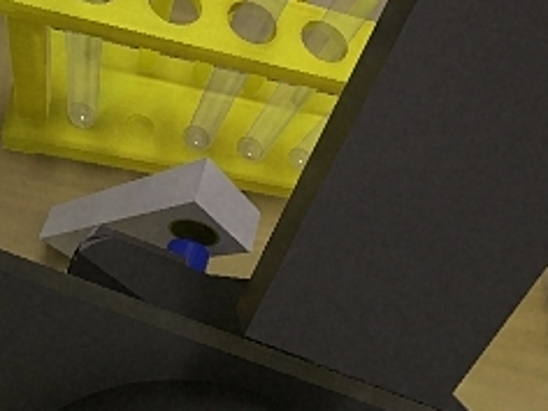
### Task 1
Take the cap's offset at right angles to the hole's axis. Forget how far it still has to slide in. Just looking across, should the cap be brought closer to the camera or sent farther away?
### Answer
closer

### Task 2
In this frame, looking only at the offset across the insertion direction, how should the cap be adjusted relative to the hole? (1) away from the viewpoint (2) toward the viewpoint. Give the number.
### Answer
2

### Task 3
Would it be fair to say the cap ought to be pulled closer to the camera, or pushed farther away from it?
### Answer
pulled

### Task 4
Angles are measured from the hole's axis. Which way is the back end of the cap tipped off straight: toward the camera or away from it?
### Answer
The back end is tipped away from the camera.

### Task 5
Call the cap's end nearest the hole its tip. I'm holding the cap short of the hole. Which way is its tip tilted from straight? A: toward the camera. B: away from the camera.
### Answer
A
